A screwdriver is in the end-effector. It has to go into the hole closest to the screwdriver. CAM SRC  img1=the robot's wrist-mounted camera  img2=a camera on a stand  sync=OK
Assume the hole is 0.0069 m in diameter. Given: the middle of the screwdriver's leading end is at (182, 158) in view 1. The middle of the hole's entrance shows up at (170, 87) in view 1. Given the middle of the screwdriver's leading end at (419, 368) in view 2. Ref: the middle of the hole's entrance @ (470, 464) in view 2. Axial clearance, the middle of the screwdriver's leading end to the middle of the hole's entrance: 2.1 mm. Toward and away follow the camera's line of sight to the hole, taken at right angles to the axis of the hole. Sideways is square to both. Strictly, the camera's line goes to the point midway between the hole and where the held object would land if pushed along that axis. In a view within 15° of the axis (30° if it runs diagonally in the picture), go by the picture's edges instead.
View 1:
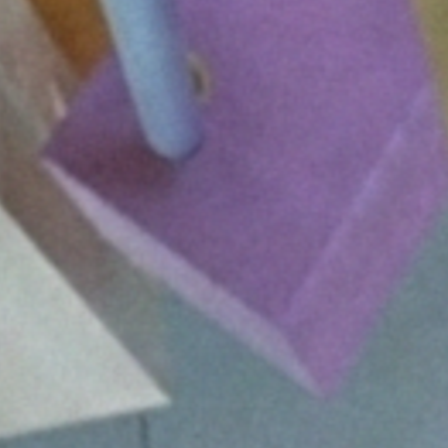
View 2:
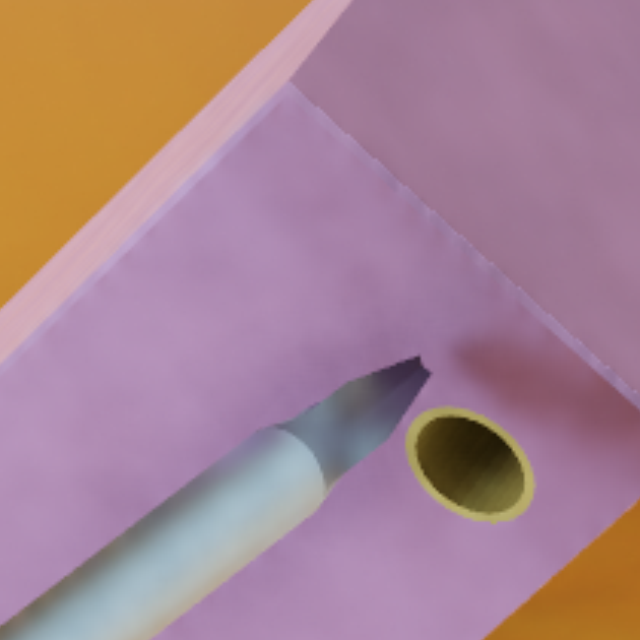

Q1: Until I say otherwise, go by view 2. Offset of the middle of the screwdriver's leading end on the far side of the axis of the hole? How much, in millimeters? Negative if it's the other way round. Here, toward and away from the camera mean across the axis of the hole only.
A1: -6.2
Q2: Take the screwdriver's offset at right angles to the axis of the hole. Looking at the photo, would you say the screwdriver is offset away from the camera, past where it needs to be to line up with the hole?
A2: No
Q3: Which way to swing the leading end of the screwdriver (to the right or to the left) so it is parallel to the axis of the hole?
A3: left
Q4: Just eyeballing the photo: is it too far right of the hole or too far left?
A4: It's too far left.
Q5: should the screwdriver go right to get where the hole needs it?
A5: yes
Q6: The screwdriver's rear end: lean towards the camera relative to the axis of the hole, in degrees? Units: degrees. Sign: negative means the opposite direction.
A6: 1.2
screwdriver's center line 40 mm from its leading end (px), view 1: (150, 39)
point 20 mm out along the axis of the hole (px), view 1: (122, 7)
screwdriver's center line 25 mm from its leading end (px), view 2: (156, 570)
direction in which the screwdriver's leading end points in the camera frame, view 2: [0.58, -0.44, 0.68]
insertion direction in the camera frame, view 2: [0.45, -0.58, 0.68]
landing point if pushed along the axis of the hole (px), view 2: (435, 346)
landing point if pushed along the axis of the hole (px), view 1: (187, 165)
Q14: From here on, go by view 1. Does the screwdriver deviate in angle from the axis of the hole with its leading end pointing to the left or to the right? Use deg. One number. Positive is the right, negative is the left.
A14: -9.1
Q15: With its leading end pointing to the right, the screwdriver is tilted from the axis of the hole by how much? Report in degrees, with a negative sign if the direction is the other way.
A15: -9.1
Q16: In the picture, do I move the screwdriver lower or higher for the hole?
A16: Move it higher in the picture.
